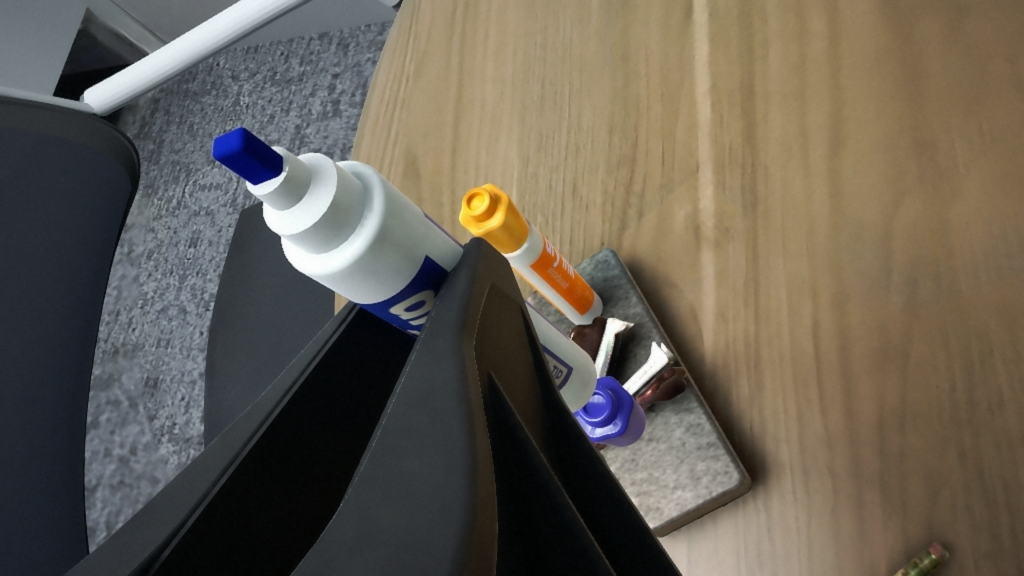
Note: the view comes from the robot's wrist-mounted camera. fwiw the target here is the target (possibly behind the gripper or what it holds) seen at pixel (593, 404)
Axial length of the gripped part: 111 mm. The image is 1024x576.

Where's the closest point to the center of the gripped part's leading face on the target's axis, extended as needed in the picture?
x=554, y=378
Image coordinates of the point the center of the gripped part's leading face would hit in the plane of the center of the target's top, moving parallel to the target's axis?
x=601, y=405
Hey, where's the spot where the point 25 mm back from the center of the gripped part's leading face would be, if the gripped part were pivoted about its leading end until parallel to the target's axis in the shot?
x=523, y=354
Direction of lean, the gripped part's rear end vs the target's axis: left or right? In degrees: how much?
1° left
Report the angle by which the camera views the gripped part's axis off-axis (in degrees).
25
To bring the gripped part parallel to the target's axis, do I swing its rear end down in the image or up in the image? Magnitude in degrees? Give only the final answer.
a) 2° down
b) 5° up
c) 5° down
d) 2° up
a
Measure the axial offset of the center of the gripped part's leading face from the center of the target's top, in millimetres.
32.0
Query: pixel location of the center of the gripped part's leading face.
x=563, y=380
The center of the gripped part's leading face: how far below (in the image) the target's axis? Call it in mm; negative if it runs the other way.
0.6
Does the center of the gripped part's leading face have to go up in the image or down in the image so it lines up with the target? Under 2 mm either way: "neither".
neither
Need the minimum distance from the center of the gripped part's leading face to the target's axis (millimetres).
2.4
